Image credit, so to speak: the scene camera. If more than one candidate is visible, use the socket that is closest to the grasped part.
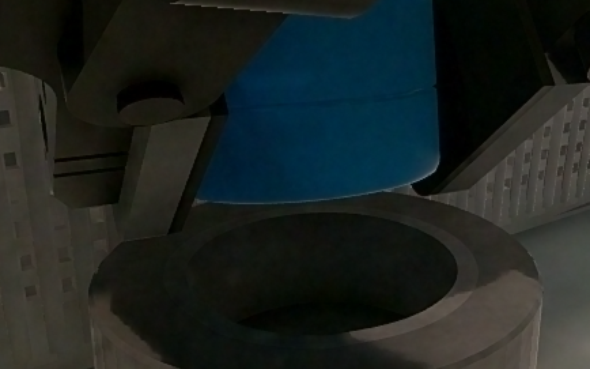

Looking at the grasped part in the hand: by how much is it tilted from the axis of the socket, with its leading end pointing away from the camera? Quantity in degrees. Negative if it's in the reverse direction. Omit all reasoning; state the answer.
-11

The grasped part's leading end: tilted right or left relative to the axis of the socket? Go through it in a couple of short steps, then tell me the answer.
Leading end at (314, 180)
20 mm back along its center line: (299, 22)
If it were straight, that would be at (314, 25)
The difference has a component of 15.2 px left
At about 8.3 px/mm, that's 15.2 / 8.3 = 1.8 mm
Its top leans asin(1.8 / 20) = 5° that way, so its leading end points right
=> Right

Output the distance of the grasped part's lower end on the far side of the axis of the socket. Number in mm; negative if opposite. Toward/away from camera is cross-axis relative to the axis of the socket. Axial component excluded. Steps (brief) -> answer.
Leading end at (314, 180), socket at (324, 265)
Gap along the axis ≈ 10.5 mm
Pushed straight in, it lands at (314, 254)
Its miss has a component of 10.8 px away from the camera
Scale that way ≈ 3.34 px/mm
Offset = 10.8 / 3.34 = 3.2 mm
=> +3.2

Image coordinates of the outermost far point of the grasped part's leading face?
(317, 161)

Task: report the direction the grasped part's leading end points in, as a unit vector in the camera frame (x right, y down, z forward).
[0.06, 0.98, 0.17]

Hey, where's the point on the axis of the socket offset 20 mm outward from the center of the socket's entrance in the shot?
(325, 116)

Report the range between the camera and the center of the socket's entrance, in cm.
11.9 cm
